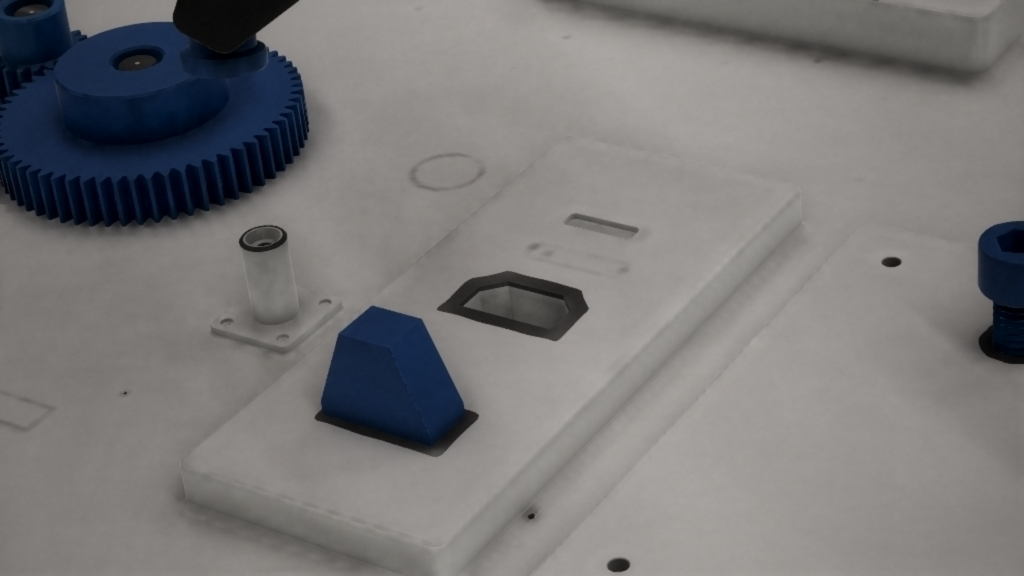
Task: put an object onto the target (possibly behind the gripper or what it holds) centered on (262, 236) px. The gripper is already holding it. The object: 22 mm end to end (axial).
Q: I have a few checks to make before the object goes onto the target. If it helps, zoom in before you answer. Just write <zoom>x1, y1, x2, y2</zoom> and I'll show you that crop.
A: <zoom>70, 0, 380, 310</zoom>
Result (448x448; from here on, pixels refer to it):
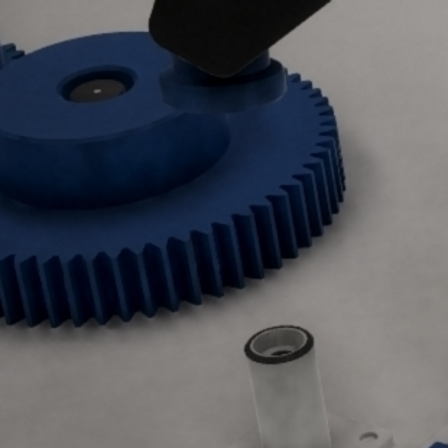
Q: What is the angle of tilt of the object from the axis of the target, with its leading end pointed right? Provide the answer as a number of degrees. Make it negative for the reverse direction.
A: -5.6
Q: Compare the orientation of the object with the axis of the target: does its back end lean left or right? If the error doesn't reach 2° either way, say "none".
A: right
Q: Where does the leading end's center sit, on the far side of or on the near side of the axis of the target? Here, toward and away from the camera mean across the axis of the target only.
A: far side
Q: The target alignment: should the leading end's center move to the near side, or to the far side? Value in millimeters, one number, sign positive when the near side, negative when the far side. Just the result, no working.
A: +7.8
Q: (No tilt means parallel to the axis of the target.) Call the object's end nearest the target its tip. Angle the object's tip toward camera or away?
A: away
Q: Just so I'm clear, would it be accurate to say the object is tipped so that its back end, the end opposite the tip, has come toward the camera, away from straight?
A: No
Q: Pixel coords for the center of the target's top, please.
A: (278, 341)
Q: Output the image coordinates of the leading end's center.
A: (223, 97)
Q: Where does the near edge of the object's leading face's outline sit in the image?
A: (228, 114)
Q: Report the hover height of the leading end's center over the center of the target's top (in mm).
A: 29.2
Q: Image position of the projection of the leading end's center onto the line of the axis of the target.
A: (239, 124)
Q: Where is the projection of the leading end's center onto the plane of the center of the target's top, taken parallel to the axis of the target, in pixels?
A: (263, 312)
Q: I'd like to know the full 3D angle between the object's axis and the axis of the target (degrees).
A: 11.3
